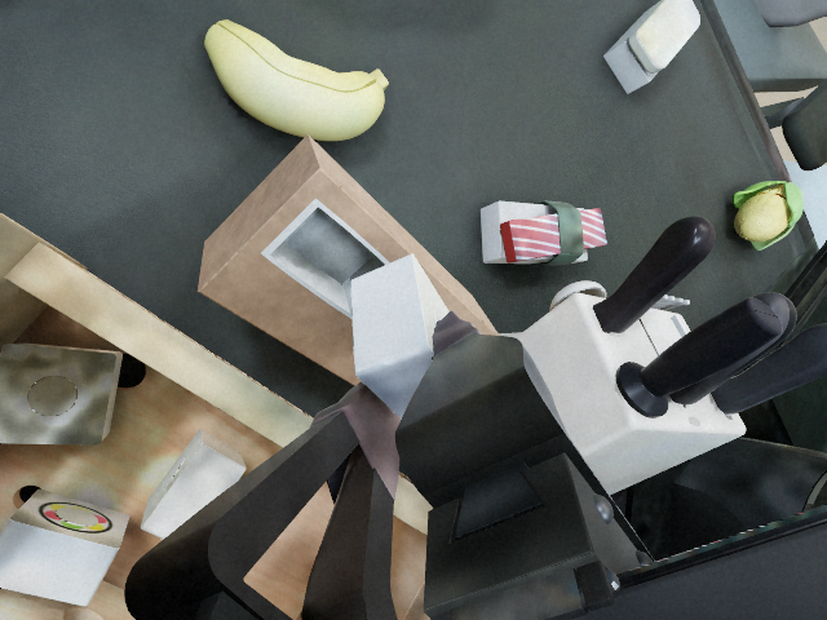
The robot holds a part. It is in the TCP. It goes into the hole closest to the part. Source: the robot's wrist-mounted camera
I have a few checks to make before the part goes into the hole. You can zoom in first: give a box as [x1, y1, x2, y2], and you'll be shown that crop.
[250, 100, 660, 510]
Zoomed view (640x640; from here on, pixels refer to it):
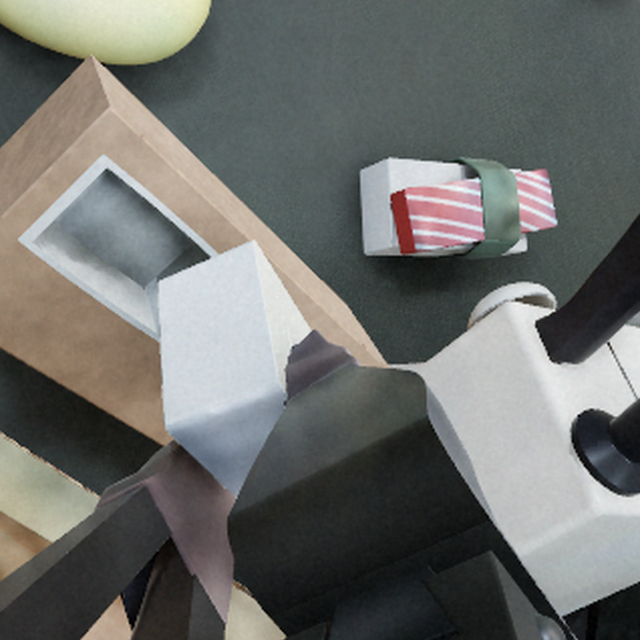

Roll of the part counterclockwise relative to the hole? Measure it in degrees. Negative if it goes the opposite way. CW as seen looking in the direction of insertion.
-13

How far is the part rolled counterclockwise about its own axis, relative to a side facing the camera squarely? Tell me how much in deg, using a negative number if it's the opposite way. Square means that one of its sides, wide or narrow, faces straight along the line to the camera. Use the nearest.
19

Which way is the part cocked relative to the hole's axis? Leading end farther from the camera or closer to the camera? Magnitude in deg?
8° closer

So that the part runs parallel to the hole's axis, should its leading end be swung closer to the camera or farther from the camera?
Farther

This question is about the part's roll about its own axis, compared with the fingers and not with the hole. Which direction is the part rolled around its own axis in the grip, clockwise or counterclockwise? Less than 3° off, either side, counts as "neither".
Clockwise

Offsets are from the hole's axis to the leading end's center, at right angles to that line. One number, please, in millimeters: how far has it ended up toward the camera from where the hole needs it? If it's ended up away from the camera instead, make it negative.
-6 mm

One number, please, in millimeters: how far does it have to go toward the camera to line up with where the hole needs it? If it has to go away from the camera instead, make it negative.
+6 mm

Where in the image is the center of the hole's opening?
(134, 257)

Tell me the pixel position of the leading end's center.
(244, 313)

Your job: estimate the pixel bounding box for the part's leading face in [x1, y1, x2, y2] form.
[157, 236, 320, 377]

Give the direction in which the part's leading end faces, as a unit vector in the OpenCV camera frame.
[-0.12, -0.73, 0.68]

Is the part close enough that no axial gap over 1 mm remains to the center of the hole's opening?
No

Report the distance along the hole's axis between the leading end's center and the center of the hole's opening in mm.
28 mm

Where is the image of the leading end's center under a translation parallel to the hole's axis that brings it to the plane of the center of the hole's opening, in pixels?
(213, 249)

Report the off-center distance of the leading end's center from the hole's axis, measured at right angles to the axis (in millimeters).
19
